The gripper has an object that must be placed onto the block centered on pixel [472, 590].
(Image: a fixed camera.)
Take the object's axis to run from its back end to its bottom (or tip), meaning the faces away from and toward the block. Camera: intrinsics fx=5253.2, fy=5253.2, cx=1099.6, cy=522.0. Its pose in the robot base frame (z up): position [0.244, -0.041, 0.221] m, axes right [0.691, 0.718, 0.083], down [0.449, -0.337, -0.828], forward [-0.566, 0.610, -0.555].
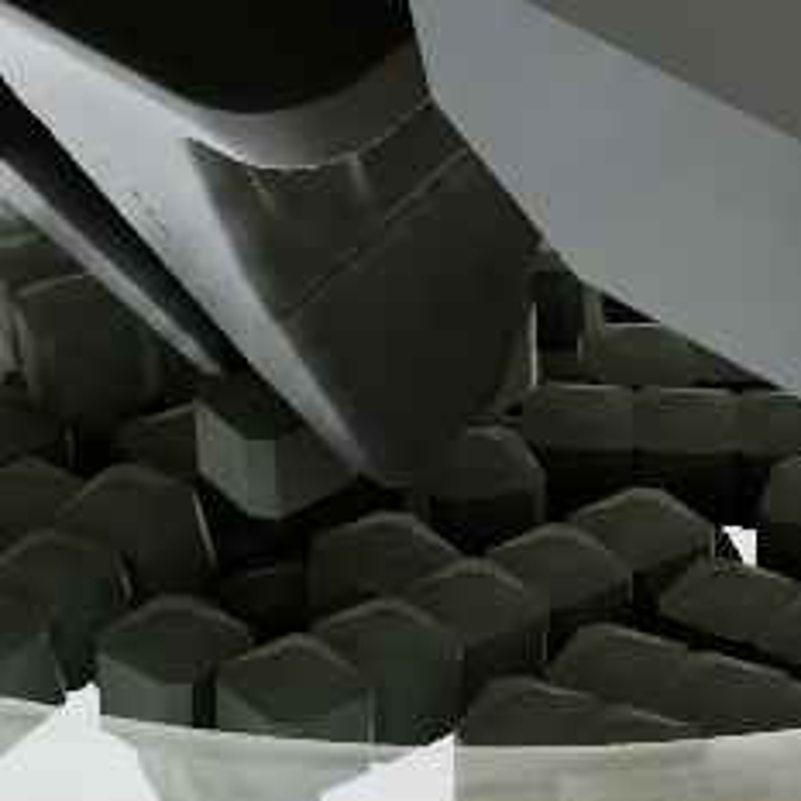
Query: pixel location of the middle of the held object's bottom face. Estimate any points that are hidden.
(370, 425)
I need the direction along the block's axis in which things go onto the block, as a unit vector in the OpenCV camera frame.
[-0.08, 0.83, 0.55]
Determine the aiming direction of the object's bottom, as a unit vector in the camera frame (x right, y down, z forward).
[-0.04, 0.77, 0.64]
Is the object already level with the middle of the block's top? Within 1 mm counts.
no
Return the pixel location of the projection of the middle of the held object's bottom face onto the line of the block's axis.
(475, 455)
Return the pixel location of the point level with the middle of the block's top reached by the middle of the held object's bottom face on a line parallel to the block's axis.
(369, 560)
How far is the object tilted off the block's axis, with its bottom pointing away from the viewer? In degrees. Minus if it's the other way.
5
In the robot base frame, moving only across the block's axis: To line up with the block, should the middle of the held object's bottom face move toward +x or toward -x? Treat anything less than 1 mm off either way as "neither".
+x
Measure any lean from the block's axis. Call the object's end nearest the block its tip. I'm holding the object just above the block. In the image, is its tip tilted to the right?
Yes
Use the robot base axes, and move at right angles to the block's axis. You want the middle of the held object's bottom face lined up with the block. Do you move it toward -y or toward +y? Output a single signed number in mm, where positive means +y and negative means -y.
3
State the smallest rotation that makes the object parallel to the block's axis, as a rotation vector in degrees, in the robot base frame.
[-6, -2, 0]
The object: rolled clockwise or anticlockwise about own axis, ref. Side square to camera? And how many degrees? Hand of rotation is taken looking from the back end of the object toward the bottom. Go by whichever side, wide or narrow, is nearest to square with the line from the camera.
anticlockwise, 33 degrees
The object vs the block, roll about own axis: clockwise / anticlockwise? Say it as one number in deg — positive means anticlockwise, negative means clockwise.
-2
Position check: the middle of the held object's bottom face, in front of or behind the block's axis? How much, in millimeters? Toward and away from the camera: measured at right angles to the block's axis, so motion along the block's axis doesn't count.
behind, 3 mm
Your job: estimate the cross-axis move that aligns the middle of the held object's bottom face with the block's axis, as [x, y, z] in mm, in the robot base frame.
[7.0, 3.3, 0.0]
